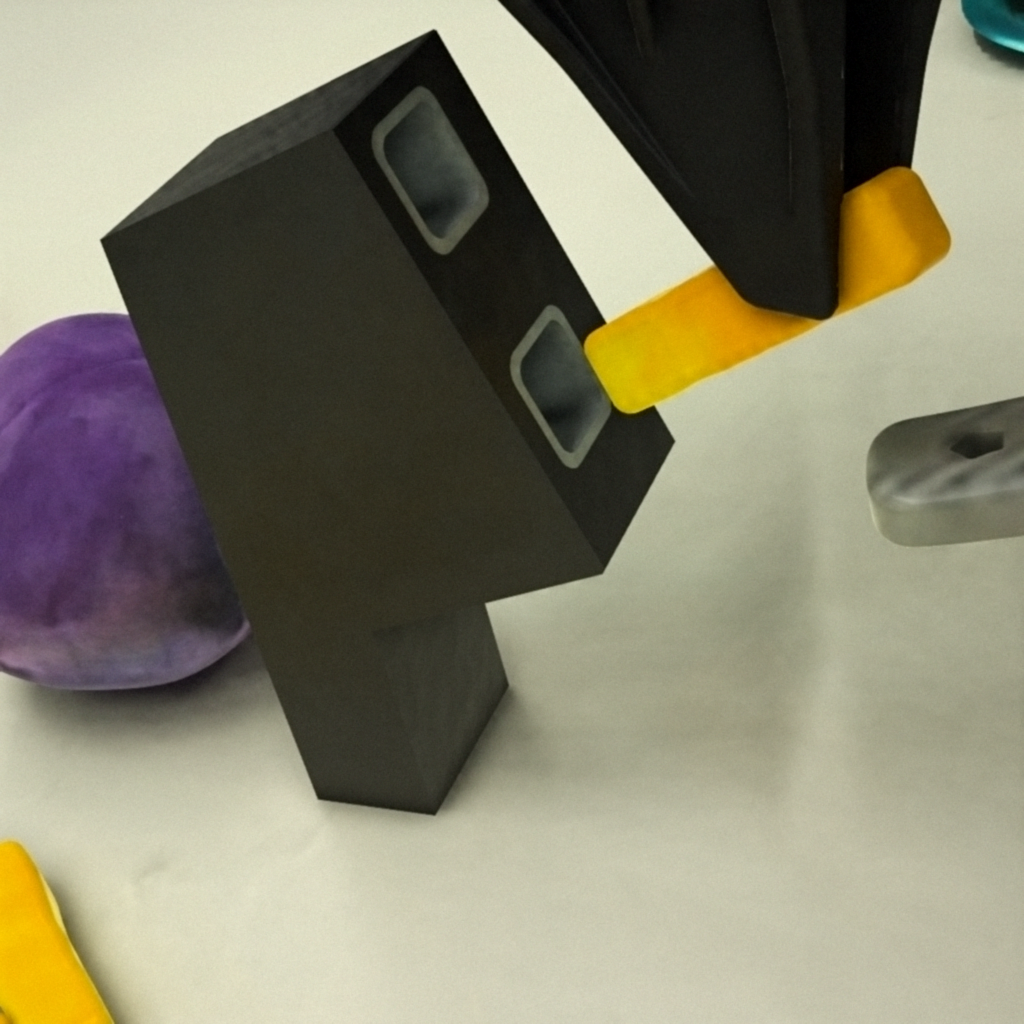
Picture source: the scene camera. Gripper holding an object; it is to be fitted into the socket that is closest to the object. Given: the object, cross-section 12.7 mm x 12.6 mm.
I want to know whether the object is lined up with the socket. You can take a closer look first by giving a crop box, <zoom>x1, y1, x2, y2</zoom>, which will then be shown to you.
<zoom>410, 200, 800, 590</zoom>
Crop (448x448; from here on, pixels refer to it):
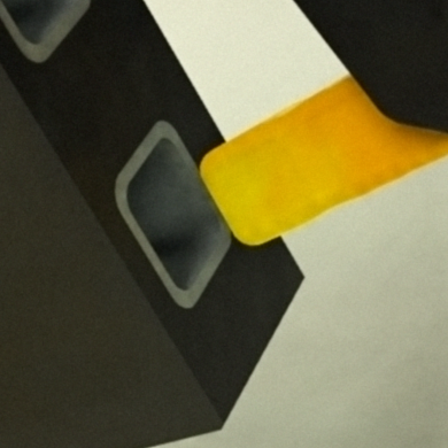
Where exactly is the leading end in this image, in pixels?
(235, 194)
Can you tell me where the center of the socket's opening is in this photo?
(174, 213)
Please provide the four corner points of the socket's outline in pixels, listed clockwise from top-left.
(166, 129), (226, 231), (183, 299), (119, 195)
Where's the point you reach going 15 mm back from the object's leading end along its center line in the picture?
(322, 150)
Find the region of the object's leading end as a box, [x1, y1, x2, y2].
[187, 138, 282, 252]
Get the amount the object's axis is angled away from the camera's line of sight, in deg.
48
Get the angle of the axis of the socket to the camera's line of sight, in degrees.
57
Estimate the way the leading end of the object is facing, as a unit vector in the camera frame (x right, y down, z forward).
[-0.62, 0.28, 0.73]
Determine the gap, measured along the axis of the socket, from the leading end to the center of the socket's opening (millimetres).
9
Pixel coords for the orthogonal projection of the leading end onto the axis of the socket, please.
(237, 193)
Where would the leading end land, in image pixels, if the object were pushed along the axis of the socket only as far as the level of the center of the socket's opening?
(172, 215)
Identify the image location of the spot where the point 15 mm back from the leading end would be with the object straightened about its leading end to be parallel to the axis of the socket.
(341, 159)
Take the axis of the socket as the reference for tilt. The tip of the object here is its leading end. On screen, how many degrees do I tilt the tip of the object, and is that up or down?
7°, up
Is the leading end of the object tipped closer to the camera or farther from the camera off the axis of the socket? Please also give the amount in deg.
11° farther
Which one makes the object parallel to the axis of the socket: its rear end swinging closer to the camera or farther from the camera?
farther
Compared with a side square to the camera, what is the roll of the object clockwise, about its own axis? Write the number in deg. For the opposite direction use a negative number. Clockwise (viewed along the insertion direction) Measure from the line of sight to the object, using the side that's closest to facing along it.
-3
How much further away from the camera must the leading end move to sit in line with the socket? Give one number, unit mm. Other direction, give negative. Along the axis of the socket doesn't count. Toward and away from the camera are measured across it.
1
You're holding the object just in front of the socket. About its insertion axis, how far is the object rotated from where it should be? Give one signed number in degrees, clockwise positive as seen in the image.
+15°
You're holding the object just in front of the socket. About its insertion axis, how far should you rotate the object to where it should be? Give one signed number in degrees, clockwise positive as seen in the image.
-15°
